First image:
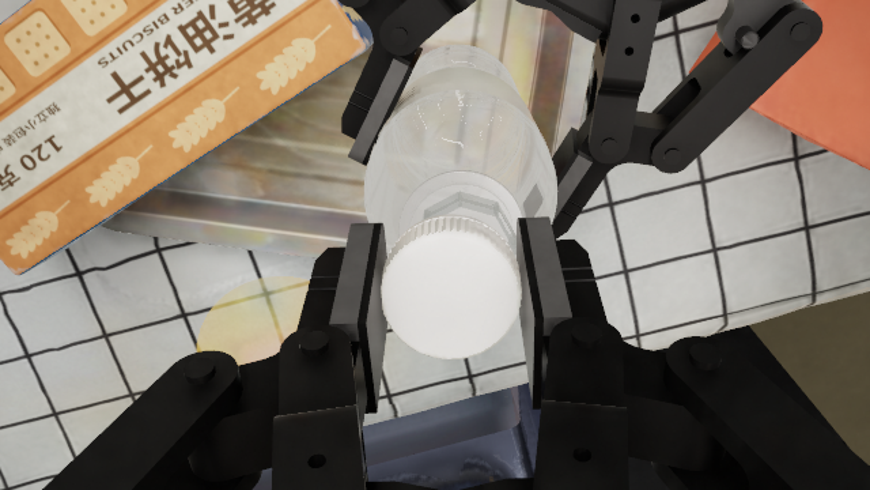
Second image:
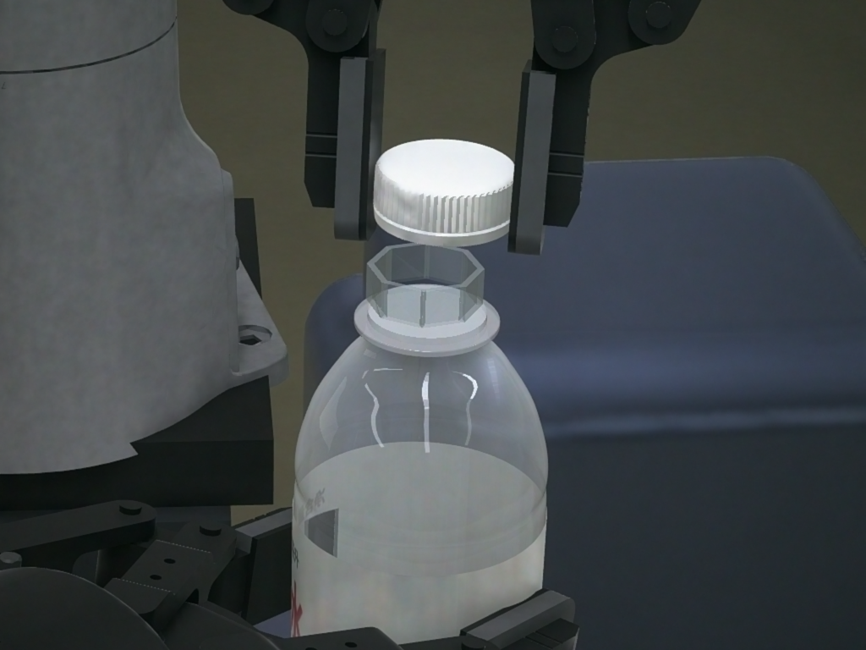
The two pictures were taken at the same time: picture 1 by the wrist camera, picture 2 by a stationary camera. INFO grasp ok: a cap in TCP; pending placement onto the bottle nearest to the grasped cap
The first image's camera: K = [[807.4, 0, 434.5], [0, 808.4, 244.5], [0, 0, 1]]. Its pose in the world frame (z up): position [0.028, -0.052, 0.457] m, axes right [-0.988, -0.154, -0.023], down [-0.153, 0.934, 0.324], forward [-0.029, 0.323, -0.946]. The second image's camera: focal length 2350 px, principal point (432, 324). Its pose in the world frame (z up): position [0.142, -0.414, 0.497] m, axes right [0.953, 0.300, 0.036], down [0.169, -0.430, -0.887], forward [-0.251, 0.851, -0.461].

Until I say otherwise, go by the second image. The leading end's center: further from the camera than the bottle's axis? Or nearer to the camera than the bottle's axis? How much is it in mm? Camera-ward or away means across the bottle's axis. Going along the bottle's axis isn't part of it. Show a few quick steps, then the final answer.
The second image: leading end at (444, 218), bottle at (425, 266)
The first image: leading end at (451, 276), bottle at (465, 250)
Let g be the gap along the axis, d the offset away from the second image's camera, and s the offset to the right in the second image
s ≈ 3.6 mm
In the second image it looks 10.1 mm out along the axis: 0.9 g + 0.44 d = 10.1
In the first image it looks 5.5 mm out along the axis: 0.33 g + 0.94 d + 0.08 s = 5.5
Solving: g = 10.3 mm, d = 1.9 mm
So: Further, 1.9 mm
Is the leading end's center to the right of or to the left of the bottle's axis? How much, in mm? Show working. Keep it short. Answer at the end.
Leading end at (444, 218), bottle at (425, 266)
Gap along the axis ≈ 10.3 mm
Pushed straight on, it lands at (442, 262)
Its miss has a component of 17.0 px to the right
Scale that way ≈ 4.78 px/mm
Offset = 17.0 / 4.78 = 3.6 mm
So: Right, 3.6 mm
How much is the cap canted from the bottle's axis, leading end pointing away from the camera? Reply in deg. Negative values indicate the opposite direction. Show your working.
If it were straight, the cap would be seen about 65° from end-on
It's seen about 66° from end-on
Its tail end leans 66 - 65 = 1° further from the camera, so its leading end points nearer to the camera
So: -1
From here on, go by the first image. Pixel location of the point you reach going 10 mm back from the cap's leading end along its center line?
(450, 294)
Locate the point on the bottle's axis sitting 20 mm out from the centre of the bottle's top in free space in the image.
(467, 282)
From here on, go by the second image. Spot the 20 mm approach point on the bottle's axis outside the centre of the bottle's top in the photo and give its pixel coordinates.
(428, 178)
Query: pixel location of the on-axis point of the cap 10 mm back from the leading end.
(446, 173)
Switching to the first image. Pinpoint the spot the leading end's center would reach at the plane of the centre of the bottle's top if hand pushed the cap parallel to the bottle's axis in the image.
(451, 260)
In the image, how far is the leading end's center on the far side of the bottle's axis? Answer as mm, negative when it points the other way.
2.3
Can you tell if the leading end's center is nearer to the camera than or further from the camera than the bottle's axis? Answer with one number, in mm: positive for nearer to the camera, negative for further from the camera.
-2.3
